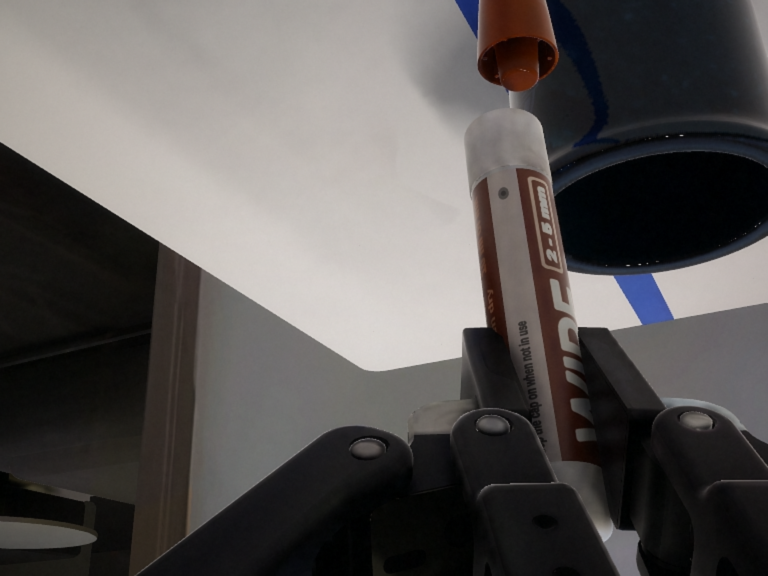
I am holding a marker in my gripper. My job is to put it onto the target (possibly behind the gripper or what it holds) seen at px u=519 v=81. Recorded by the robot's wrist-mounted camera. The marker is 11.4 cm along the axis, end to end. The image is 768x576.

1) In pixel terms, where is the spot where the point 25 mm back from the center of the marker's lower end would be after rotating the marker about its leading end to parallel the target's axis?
(511, 232)
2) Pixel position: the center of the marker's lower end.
(502, 135)
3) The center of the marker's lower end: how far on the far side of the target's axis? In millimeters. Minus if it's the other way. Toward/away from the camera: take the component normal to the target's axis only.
2.8
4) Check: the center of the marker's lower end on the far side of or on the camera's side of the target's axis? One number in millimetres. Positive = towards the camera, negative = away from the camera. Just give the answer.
-2.8
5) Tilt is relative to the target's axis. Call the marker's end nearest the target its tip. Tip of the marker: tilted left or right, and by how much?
Left by 3°
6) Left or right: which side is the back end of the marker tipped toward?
Right
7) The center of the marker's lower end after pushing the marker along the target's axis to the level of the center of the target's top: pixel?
(498, 92)
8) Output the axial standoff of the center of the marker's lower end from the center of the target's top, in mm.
12.0
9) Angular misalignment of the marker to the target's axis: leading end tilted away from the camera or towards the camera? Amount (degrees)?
8° away
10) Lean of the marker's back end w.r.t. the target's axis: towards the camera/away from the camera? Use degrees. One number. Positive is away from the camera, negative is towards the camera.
-8
